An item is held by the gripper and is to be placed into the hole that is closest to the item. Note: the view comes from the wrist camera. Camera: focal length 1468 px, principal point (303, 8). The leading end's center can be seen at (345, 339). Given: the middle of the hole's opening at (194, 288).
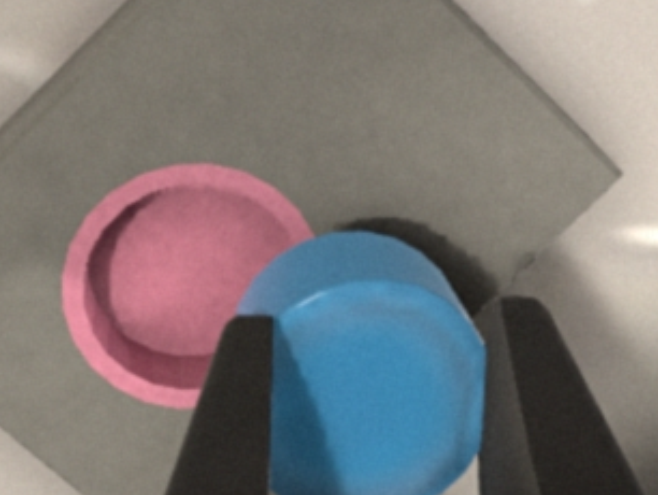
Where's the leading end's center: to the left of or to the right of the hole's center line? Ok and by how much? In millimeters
12.1 mm right
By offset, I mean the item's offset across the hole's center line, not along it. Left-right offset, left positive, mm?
-12.1 mm
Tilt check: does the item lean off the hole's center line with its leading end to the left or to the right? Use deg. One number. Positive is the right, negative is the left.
-1
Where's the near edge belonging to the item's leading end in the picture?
(328, 229)
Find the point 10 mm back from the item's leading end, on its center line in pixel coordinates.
(363, 396)
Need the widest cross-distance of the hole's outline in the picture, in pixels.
222
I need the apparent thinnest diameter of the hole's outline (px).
205
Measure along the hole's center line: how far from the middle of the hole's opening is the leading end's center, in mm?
15.1 mm
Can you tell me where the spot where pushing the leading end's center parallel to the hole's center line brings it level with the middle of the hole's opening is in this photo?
(325, 266)
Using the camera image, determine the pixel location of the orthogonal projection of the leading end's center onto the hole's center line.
(198, 364)
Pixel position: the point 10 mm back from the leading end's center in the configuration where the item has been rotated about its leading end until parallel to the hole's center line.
(362, 397)
